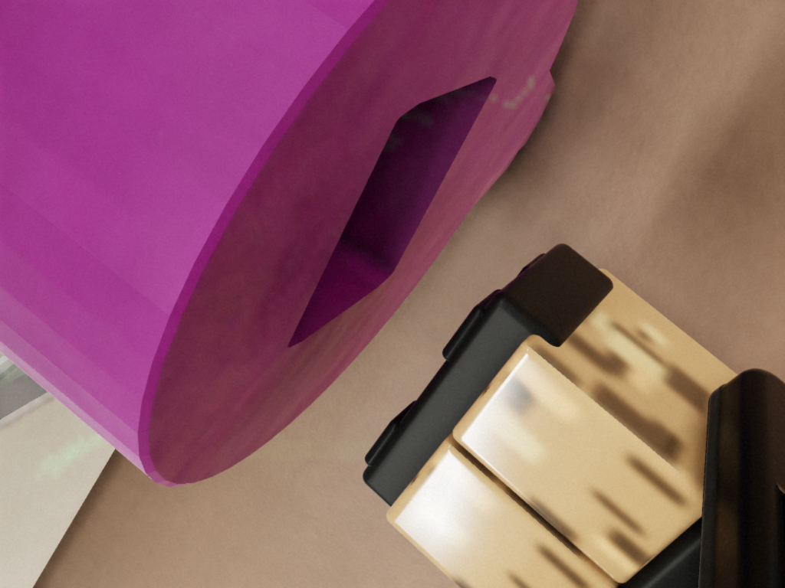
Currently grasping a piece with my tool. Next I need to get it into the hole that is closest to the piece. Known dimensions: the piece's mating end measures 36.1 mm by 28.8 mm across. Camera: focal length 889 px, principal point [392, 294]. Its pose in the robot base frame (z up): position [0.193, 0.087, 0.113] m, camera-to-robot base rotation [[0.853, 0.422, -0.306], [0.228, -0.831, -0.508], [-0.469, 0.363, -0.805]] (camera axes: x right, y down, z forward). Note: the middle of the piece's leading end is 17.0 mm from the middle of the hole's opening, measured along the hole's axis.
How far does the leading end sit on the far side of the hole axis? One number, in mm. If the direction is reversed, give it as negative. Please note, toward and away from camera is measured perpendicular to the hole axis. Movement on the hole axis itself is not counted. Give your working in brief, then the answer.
Leading end at [453, 354], hole at [394, 210]
Gap along the axis ≈ 17.0 mm
Pushed straight in, it lands at [353, 281]
Its miss has a component of 7.8 px to the far side
Scale that way ≈ 1.83 px/mm
Offset = 7.8 / 1.83 = 4.3 mm
So: 4.3

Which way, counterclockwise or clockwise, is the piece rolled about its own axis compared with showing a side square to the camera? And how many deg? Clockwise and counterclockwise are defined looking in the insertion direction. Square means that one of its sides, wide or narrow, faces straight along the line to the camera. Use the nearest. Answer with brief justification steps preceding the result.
Across its leading end, its midline runs from [392, 435] to [524, 258]
Square to the camera, that would run from [366, 454] to [539, 253]
So it's rolled about 34° counterclockwise
So: counterclockwise, 34 degrees

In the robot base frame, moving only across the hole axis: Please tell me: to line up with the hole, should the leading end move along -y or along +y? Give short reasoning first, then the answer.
Move toward the bottom of the picture ≈ -11.0 mm, along [-0.17, -0.82, 0.54]
Move to the far side ≈ -4.3 mm, along [-0.11, -0.53, -0.84]
y: -11.0 × -0.82 + -4.3 × -0.53 = 11.3 mm
So: +y

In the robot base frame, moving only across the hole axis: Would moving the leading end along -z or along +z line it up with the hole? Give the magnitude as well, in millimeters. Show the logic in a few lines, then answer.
Move toward the bottom of the picture ≈ -11.0 mm, along [-0.17, -0.82, 0.54]
Move to the far side ≈ -4.3 mm, along [-0.11, -0.53, -0.84]
z: -11.0 × 0.54 + -4.3 × -0.84 = -2.3 mm
So: -z, 2.3 mm

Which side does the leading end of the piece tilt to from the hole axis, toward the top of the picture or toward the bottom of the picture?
up

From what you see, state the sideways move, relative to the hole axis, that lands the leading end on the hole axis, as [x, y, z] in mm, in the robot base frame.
[2.3, 11.3, -2.4]

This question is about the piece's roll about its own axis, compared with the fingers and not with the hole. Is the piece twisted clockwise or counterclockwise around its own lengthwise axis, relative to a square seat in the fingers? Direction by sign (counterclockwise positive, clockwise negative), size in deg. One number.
-1

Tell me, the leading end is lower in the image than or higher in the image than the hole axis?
lower

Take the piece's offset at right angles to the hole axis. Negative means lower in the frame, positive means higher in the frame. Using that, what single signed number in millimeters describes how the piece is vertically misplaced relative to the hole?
-11.0 mm
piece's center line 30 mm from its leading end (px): [632, 507]
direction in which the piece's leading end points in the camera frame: [-0.74, -0.64, 0.20]
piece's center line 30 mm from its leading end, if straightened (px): [643, 494]
